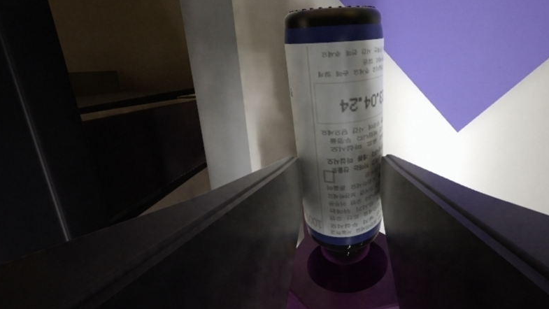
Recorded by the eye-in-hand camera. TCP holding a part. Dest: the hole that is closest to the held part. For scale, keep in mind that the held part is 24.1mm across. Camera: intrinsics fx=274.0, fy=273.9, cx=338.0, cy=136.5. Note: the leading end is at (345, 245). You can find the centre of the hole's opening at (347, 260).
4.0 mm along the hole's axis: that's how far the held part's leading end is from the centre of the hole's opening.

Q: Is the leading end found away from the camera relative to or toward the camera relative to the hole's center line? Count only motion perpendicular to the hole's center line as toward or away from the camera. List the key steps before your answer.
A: Leading end at (345, 245), hole at (347, 260)
Gap along the axis ≈ 4.0 mm
Pushed straight in, it lands at (346, 255)
Its miss has a component of 4.9 px away from the camera
Scale that way ≈ 2.08 px/mm
Offset = 4.9 / 2.08 = 2.4 mm
Answer: Away

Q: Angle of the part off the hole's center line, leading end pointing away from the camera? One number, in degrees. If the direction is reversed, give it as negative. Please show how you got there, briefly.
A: If it were straight, the part would be seen about 54° from end-on
It's seen about 47° from end-on
Its tail end leans 54 - 47 = 7° toward the camera, so its leading end points away from the camera
Answer: 7

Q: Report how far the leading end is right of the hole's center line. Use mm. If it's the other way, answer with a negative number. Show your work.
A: Leading end at (345, 245), hole at (347, 260)
Gap along the axis ≈ 4.0 mm
Pushed straight in, it lands at (346, 255)
Its miss has a component of 0.8 px left
Scale that way ≈ 3.05 px/mm
Offset = 0.8 / 3.05 = 0.3 mm
Answer: -0.3

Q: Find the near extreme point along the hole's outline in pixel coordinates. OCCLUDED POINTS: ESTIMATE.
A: (349, 292)

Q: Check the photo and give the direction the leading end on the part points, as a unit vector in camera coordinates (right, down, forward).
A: [0.05, 0.93, 0.36]

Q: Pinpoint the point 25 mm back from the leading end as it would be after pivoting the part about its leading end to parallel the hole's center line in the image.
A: (340, 174)
